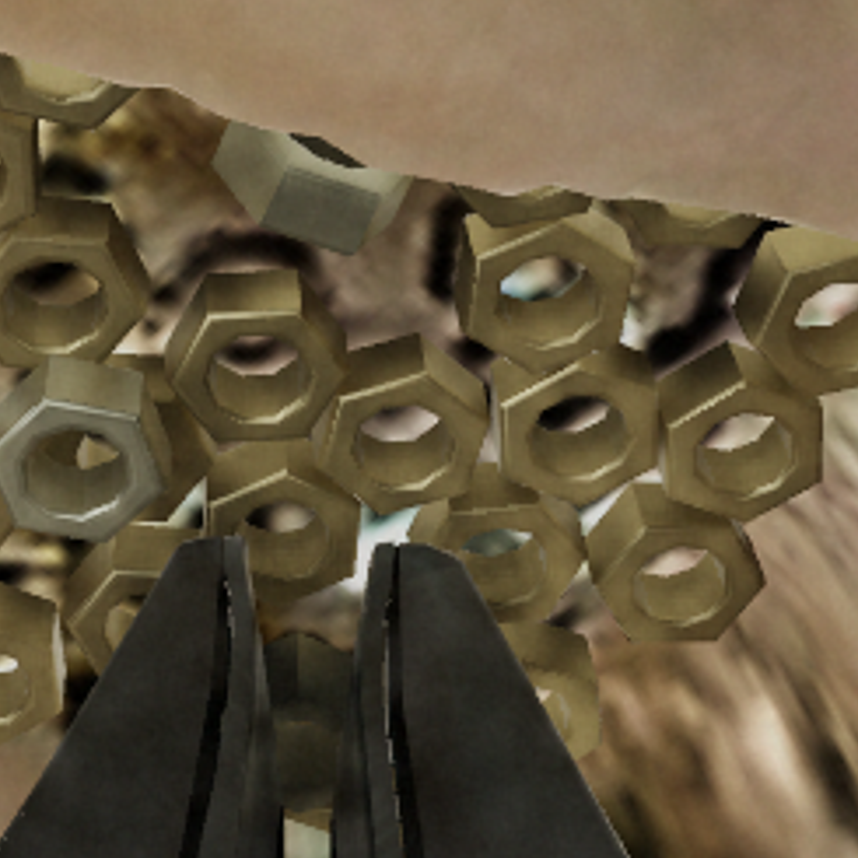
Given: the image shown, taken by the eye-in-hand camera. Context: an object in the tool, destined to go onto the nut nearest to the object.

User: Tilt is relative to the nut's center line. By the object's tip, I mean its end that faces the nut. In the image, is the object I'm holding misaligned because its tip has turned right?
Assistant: Yes
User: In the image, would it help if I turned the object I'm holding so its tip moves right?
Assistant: No
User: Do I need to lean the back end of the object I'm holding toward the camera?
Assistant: Yes.
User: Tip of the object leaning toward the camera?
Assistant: Yes
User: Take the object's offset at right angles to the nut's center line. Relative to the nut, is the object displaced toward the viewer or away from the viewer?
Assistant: Away from the viewer
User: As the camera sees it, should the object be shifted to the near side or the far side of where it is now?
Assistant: the near side
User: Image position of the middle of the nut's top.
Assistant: (282, 543)
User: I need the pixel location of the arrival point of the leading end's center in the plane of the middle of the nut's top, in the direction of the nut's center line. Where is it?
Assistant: (293, 609)
